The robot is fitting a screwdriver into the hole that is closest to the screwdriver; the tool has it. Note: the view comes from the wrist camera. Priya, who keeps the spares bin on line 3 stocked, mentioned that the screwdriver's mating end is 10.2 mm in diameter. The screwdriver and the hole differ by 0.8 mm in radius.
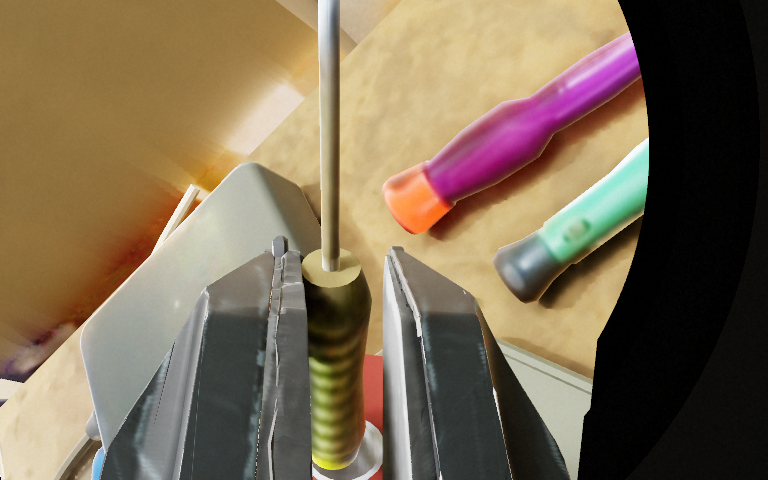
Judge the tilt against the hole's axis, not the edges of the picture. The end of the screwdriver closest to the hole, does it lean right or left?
It leans left.

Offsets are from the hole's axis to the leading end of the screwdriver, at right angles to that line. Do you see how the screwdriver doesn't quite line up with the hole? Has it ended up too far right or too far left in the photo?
It's ended up too far left.

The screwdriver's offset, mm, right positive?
-1.7 mm
